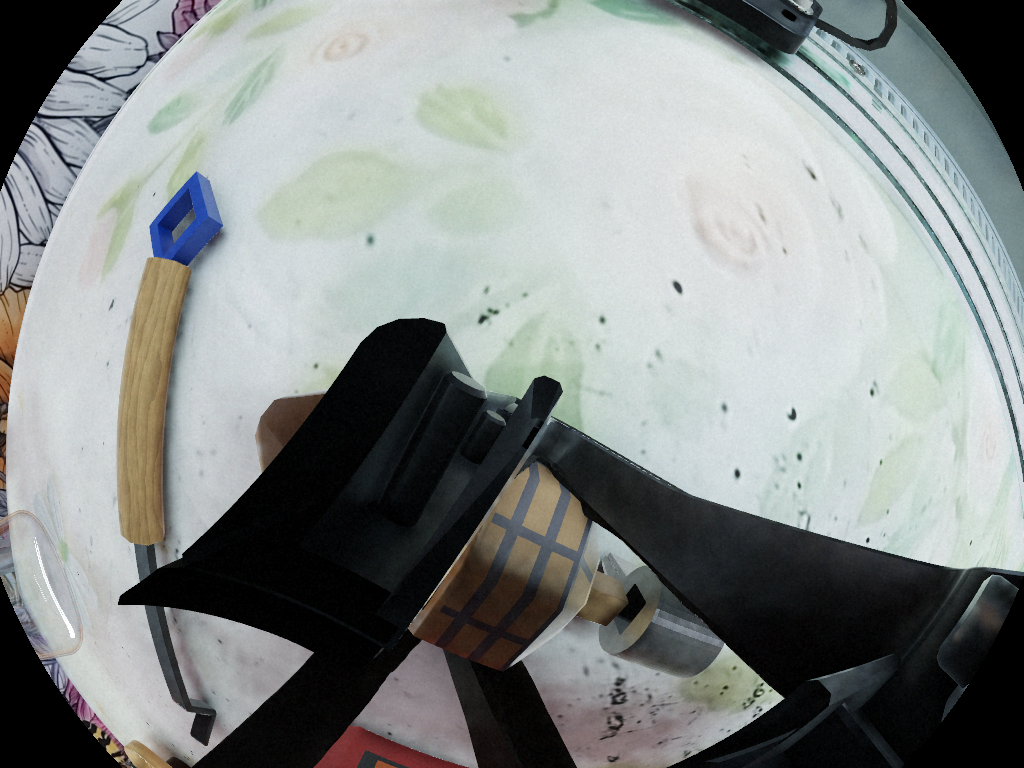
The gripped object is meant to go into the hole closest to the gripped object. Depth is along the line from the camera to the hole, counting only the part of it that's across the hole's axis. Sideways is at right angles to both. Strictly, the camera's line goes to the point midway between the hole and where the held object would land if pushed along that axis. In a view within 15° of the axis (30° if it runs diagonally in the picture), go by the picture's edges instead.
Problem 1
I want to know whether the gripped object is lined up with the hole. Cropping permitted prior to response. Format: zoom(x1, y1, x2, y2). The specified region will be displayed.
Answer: zoom(480, 480, 690, 690)
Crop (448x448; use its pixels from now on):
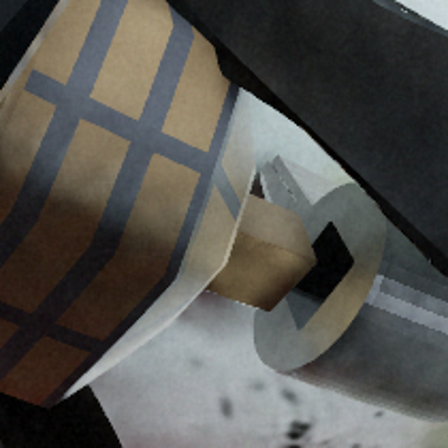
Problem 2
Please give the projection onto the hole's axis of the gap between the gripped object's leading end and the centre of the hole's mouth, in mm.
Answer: 2.0 mm
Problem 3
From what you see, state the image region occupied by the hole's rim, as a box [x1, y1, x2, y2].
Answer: [280, 219, 355, 332]
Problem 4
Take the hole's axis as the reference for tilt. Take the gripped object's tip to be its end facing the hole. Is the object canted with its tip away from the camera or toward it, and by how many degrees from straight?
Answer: Tip away from the camera, 6°
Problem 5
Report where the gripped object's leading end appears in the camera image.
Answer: (286, 263)
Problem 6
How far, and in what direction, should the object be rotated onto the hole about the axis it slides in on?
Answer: 8 degrees counterclockwise
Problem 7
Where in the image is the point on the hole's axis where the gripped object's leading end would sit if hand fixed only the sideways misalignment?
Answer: (297, 266)
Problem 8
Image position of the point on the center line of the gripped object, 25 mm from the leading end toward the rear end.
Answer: (36, 158)
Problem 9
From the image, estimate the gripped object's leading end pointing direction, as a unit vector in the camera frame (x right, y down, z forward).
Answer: [0.86, 0.50, 0.07]
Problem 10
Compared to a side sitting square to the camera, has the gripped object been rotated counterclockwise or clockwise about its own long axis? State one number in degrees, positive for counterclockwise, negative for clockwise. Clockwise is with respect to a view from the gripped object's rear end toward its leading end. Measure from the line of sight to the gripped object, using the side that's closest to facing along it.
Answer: -32
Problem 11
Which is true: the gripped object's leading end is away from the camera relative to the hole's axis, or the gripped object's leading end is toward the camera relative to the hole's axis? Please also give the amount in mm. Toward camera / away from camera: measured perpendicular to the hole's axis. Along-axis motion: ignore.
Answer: Away, 2.3 mm
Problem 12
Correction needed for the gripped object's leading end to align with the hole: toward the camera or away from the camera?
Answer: Toward
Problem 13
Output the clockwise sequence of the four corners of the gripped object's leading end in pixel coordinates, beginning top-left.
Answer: (301, 213), (320, 262), (270, 314), (256, 264)
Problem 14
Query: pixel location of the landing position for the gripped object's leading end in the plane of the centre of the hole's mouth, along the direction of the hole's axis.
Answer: (303, 271)
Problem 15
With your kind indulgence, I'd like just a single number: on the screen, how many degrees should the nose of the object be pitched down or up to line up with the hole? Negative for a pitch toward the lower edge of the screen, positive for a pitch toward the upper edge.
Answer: -3°
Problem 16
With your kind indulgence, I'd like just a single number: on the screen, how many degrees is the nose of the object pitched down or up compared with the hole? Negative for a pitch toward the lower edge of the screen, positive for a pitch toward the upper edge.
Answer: +3°
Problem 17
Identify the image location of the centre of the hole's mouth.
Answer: (315, 274)
